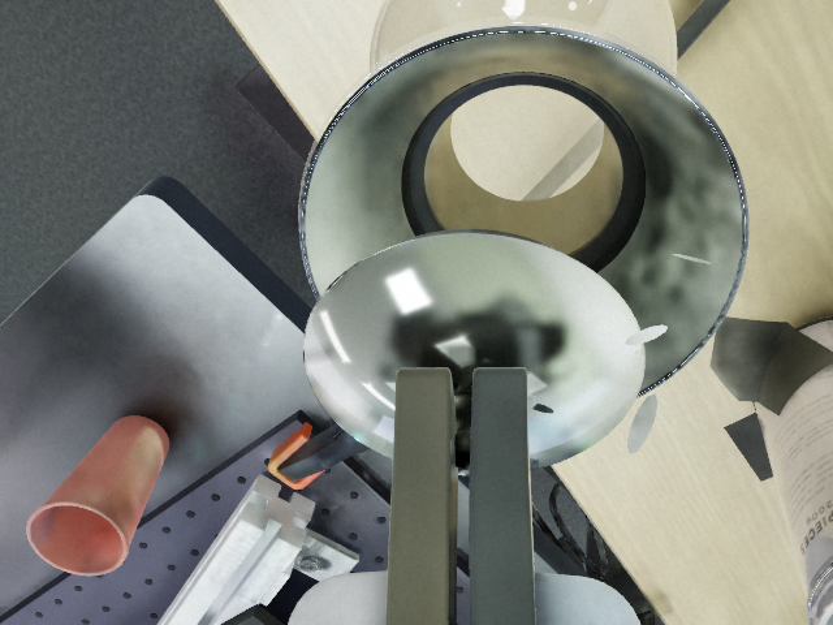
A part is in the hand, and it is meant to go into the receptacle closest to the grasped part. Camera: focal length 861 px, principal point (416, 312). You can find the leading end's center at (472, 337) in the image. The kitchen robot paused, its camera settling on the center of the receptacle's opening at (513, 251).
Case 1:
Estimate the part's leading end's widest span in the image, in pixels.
284 px

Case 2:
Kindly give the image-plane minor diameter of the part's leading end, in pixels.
206 px

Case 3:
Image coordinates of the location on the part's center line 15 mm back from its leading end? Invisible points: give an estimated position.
(469, 409)

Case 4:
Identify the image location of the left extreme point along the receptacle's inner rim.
(304, 233)

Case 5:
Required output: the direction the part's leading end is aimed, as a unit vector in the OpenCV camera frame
[0.08, -0.67, 0.74]

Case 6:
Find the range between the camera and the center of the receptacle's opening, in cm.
16.0 cm

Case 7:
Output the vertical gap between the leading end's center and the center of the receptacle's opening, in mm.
29.6 mm

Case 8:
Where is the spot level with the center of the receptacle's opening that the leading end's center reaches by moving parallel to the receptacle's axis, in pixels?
(483, 247)

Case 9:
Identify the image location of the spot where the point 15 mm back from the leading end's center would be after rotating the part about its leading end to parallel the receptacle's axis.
(465, 397)

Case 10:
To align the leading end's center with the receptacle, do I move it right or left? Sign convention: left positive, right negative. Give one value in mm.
-5.4

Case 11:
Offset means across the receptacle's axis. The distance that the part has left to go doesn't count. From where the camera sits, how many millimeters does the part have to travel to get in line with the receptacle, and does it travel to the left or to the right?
5.4 mm, to the right

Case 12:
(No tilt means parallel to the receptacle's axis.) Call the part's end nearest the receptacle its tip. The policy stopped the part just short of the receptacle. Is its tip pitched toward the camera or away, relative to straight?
Its tip is pitched toward the camera.

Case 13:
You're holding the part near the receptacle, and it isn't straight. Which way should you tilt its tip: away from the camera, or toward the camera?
away

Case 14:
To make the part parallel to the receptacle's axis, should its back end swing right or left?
left

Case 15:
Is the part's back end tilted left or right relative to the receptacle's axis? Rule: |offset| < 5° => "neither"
neither
